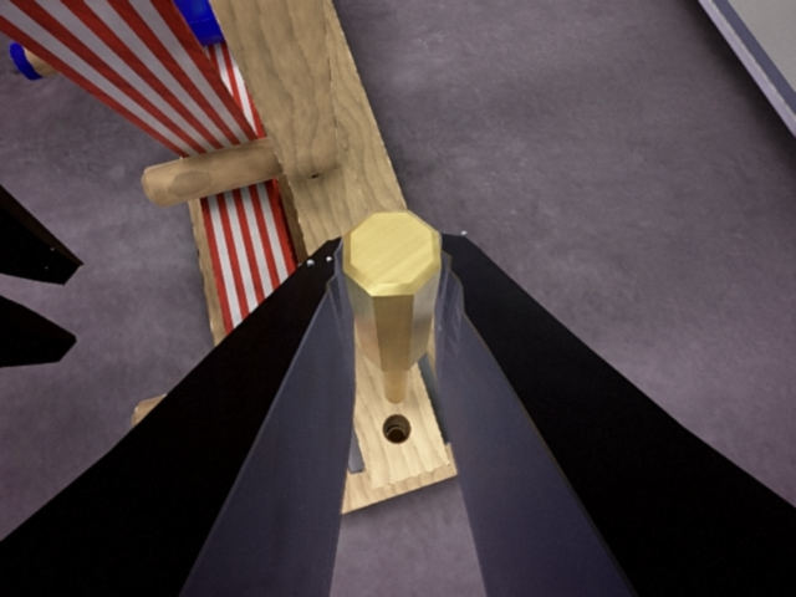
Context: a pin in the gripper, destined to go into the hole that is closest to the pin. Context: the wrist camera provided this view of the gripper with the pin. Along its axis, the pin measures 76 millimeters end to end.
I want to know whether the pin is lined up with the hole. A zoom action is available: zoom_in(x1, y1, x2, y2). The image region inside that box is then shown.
zoom_in(310, 330, 460, 480)
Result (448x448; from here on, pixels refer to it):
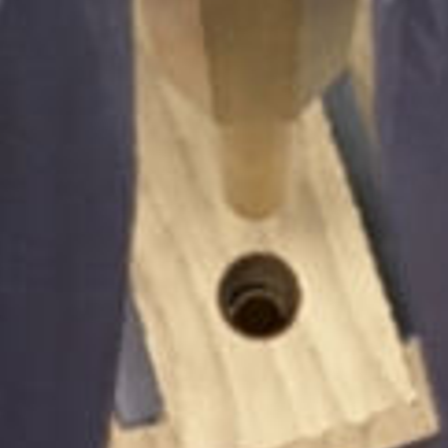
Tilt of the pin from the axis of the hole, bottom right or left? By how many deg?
0 degrees
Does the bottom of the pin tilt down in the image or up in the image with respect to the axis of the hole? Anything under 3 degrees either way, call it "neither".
down
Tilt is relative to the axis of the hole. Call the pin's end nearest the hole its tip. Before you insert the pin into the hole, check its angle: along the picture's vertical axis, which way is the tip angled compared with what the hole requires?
Down
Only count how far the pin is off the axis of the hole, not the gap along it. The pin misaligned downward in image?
No
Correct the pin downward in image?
Yes
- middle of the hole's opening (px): [260, 295]
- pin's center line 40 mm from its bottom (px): [251, 47]
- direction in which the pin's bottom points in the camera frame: [0.00, 0.41, 0.91]
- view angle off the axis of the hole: 4 degrees
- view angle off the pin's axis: 13 degrees
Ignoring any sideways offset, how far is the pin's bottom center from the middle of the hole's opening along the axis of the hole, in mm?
Can't tell exactly when looking along the axis: about 0 to 11 mm. A look from the side would help.
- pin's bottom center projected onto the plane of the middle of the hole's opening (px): [255, 200]
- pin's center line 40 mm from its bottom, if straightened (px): [257, 92]
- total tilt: 4 degrees
